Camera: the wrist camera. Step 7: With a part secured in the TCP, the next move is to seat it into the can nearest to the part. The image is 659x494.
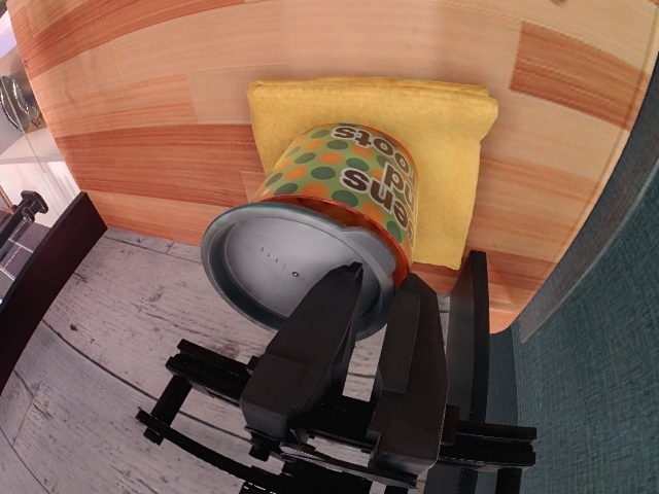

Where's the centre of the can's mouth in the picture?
(317, 268)
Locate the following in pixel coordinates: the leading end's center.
(297, 276)
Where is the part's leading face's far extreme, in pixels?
(283, 315)
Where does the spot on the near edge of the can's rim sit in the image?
(344, 207)
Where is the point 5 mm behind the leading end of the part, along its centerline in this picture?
(292, 287)
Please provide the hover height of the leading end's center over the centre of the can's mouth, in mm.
5.7 mm
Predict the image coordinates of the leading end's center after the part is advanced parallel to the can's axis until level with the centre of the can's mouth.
(302, 263)
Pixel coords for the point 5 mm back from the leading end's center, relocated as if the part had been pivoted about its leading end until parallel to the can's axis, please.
(292, 287)
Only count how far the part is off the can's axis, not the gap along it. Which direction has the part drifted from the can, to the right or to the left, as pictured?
It has drifted to the left.
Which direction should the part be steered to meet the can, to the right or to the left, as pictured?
It should be steered to the right.
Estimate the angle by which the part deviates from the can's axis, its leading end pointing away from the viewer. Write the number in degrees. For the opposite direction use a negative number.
+5
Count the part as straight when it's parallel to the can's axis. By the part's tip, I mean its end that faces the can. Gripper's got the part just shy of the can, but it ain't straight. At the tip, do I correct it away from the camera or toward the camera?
Toward
